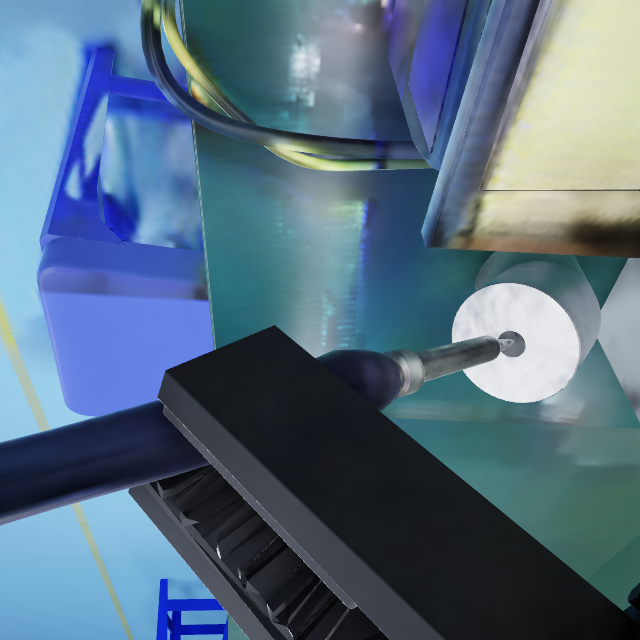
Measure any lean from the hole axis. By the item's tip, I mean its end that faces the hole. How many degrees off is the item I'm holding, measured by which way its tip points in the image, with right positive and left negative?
12.0°
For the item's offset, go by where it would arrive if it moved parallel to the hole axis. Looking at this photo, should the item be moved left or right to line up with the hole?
It should be moved left.
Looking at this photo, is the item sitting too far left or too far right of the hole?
It's sitting too far right.
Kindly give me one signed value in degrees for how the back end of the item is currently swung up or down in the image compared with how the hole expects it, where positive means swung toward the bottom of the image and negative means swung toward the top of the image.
-7.3°
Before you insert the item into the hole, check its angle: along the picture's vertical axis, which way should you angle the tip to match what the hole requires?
Up
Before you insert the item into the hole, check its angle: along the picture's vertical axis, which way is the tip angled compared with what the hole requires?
Down
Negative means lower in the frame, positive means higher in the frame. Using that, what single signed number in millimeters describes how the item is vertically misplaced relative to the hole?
+4.4 mm
